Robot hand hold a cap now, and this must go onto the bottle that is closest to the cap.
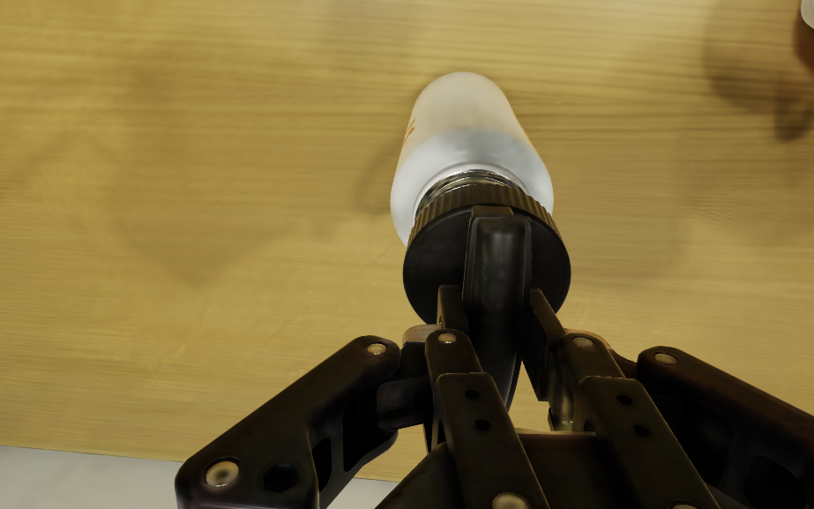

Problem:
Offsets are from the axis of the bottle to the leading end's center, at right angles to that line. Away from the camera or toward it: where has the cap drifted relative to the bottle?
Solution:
Toward it

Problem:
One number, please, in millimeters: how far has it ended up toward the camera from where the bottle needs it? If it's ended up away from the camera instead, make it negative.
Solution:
+2.9 mm

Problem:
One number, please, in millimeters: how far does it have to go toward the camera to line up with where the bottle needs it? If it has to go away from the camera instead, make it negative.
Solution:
-2.9 mm

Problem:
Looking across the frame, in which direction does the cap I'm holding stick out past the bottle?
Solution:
To the right.
